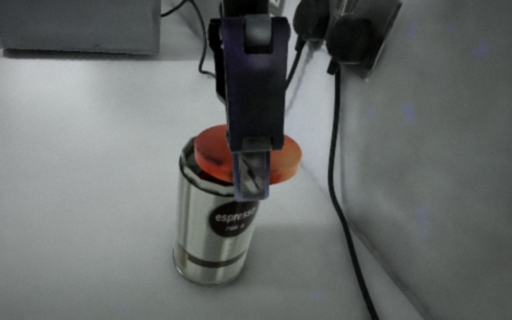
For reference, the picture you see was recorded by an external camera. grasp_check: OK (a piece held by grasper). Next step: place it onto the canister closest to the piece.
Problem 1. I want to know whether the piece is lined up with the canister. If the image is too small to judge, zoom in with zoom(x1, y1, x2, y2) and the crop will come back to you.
zoom(150, 90, 380, 320)
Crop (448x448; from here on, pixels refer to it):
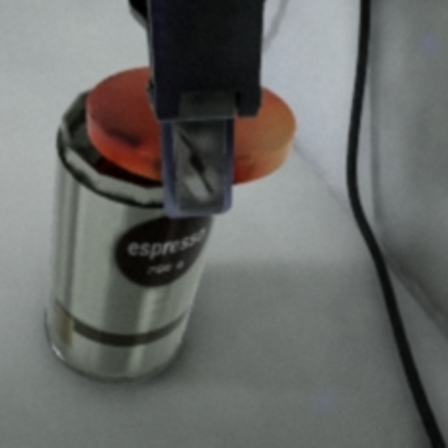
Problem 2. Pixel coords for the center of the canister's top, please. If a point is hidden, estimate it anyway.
(150, 128)
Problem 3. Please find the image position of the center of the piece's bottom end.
(190, 130)
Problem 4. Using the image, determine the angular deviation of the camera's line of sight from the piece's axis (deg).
62°
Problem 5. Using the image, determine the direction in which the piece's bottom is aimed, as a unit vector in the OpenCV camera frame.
[-0.12, 0.87, 0.47]
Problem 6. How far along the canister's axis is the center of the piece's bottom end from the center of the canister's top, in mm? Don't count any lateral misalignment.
12.2 mm
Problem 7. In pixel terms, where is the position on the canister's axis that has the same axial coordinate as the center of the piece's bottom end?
(154, 103)
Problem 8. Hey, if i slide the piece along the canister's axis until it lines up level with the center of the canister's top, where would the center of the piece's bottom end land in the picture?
(184, 154)
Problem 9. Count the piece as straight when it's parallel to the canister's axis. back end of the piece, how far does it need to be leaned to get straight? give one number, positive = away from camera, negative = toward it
-9°
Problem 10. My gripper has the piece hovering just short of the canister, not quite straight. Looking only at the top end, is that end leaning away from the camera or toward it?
Away from the camera.
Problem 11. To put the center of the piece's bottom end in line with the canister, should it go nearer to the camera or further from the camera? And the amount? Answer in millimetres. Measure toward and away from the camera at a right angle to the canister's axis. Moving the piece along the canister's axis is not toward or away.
further, 12.1 mm
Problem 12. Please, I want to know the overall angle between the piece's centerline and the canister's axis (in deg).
11°
